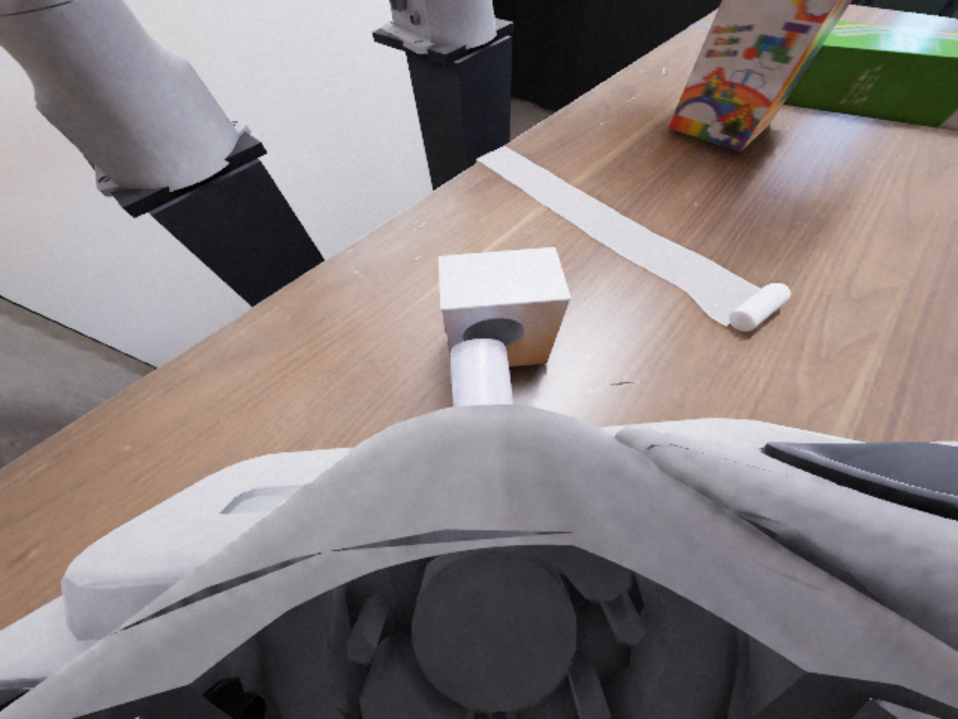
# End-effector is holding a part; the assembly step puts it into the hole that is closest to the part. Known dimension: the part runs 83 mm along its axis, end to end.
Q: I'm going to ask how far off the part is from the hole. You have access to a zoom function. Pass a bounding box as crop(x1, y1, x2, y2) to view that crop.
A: crop(410, 260, 560, 410)
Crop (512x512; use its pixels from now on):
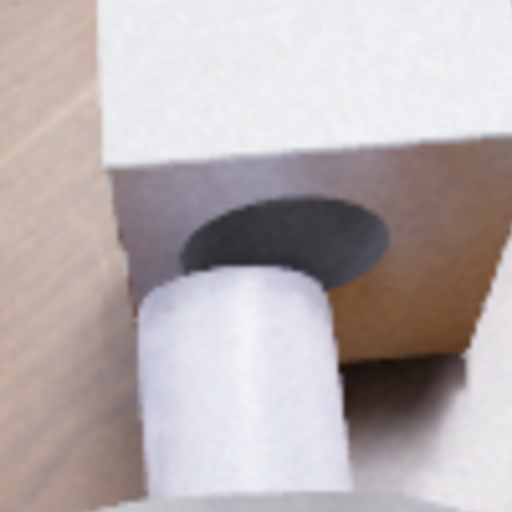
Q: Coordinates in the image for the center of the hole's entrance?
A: [285, 252]
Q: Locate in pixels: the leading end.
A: [232, 303]
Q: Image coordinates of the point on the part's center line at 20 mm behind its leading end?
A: [241, 403]
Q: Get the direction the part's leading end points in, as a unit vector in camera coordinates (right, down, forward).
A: [-0.09, -0.90, 0.42]
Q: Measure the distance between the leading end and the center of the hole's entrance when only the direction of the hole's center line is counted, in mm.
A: 4.2
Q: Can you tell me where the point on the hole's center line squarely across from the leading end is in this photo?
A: [288, 271]
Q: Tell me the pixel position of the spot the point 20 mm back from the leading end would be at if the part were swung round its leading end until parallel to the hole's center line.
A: [242, 400]
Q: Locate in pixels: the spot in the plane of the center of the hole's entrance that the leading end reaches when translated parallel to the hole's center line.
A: [230, 284]
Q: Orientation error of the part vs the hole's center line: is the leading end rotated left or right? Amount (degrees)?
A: 1 degree right
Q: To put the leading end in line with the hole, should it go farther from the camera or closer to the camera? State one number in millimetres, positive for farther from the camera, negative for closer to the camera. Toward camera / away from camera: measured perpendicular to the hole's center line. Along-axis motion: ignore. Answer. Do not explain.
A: -8.3
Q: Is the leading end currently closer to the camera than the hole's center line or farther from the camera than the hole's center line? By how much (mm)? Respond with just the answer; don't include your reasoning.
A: 8.3 mm farther
